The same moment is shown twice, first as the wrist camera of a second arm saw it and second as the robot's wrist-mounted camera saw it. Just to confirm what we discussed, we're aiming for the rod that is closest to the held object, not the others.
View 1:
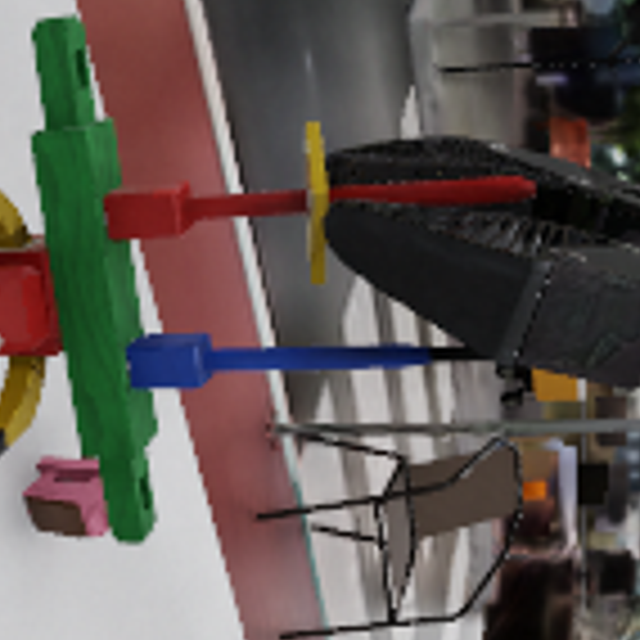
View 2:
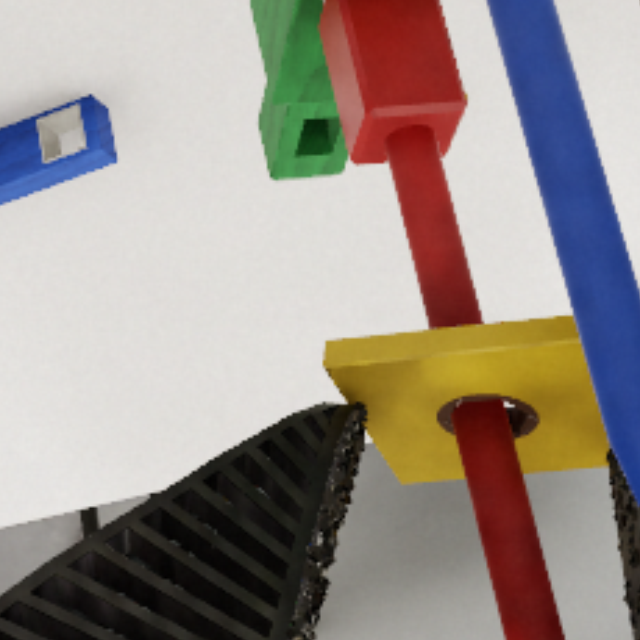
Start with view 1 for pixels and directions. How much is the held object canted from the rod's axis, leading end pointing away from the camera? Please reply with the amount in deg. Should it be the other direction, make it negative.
-18
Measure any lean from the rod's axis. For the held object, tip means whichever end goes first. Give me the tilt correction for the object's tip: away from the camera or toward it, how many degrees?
Away from the camera, 18°
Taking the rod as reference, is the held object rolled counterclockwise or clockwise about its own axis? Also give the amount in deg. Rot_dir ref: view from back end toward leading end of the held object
counterclockwise, 27 deg
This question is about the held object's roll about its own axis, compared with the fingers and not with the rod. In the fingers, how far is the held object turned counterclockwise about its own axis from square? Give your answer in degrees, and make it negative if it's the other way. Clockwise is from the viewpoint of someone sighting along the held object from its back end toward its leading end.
+19
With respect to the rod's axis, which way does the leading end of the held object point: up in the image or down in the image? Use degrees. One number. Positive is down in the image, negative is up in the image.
-2
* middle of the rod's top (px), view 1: [186, 209]
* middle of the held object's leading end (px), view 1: [308, 203]
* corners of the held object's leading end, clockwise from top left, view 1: [305, 122], [312, 194], [310, 285], [304, 211]
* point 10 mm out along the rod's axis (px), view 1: [224, 207]
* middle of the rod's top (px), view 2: [409, 138]
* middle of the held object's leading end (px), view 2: [488, 391]
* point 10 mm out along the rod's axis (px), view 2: [429, 215]
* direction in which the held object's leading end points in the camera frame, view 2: [0.02, -0.88, 0.48]
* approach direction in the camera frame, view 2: [-0.24, -0.92, 0.32]
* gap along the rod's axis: 32 mm
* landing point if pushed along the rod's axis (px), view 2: [423, 137]
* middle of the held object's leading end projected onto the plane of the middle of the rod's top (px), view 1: [184, 211]
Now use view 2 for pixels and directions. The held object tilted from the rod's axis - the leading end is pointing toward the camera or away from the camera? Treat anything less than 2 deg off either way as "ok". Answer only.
away
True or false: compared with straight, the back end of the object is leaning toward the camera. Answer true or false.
true
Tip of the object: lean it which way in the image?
Left
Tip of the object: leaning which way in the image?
Right
